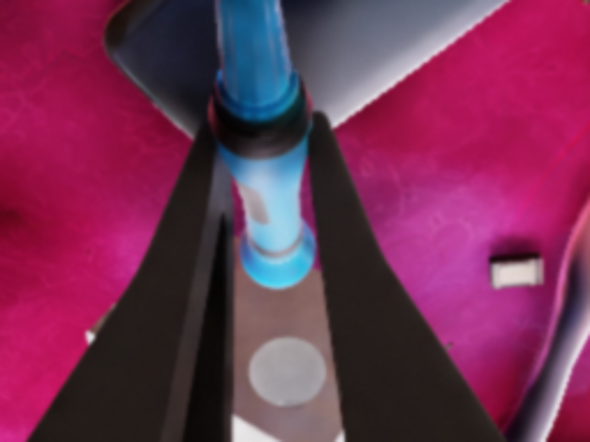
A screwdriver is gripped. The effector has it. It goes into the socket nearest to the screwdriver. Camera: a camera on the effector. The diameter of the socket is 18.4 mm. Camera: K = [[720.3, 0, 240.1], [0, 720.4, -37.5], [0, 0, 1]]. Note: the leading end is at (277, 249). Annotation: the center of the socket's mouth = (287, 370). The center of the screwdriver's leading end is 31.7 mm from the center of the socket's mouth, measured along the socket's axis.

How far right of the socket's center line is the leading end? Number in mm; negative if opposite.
0.0
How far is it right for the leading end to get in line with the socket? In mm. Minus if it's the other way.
0.0
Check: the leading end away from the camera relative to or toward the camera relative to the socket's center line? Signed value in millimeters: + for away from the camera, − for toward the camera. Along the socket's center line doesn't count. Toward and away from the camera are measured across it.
+5.7
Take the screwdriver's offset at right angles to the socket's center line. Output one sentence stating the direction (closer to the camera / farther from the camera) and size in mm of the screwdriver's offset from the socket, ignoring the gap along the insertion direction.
The screwdriver is 5.7 mm farther from the camera.
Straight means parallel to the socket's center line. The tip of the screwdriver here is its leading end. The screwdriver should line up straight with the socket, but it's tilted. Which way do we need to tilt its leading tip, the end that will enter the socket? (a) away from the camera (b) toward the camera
b
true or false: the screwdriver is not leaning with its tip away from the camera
false
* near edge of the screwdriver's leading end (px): (280, 289)
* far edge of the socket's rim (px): (284, 337)
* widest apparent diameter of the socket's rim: 77 px
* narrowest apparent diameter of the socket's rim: 68 px
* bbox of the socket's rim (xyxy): [249, 337, 325, 406]
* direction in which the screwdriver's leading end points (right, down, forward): [0.08, 0.66, 0.75]
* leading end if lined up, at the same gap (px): (279, 267)
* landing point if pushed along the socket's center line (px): (285, 349)
